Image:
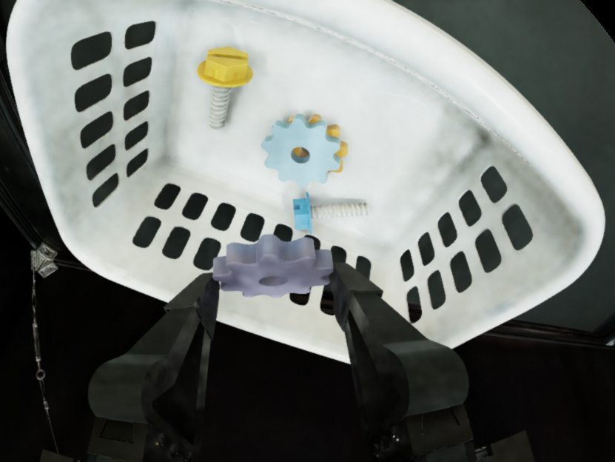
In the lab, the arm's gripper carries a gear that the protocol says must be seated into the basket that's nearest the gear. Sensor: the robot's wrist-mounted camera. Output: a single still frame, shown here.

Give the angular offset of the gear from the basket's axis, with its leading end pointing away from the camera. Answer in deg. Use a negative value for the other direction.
-12.2
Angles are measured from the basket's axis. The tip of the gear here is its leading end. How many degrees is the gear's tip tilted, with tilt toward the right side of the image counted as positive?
-17.2°
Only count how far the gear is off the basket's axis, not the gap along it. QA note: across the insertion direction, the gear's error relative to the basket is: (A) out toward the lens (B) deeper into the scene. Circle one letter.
B
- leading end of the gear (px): (272, 262)
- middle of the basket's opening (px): (279, 230)
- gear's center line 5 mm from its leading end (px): (273, 272)
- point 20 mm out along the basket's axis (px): (269, 264)
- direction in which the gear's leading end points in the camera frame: [-0.04, -0.94, 0.33]
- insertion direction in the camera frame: [0.22, -0.81, 0.54]
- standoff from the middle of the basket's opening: 10.2 mm
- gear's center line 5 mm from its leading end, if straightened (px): (270, 271)
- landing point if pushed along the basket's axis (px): (277, 246)
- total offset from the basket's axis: 10.9 mm
